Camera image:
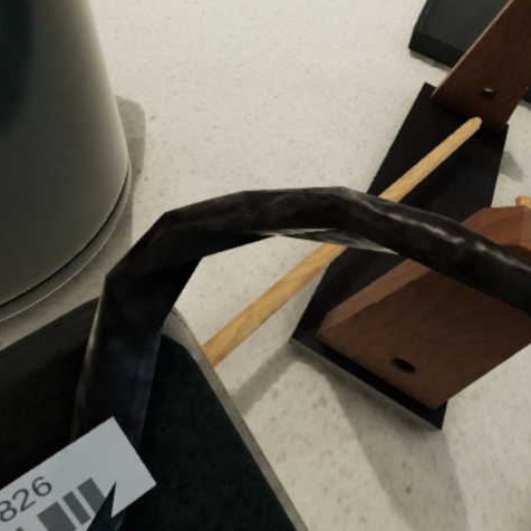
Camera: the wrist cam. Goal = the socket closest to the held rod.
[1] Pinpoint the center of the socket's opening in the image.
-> (487, 94)
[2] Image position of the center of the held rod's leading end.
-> (477, 121)
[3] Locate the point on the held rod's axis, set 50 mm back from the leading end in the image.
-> (438, 155)
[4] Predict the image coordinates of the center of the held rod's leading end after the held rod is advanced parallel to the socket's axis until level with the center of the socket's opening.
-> (486, 94)
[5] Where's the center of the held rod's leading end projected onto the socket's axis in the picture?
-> (478, 121)
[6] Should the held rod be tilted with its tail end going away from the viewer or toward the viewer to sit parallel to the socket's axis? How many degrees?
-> Away, 7°
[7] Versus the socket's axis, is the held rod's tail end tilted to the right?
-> No
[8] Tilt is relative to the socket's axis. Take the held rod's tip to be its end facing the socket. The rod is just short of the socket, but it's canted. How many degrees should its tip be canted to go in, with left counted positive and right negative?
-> +16°
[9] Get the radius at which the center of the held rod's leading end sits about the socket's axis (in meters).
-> 0.001 m
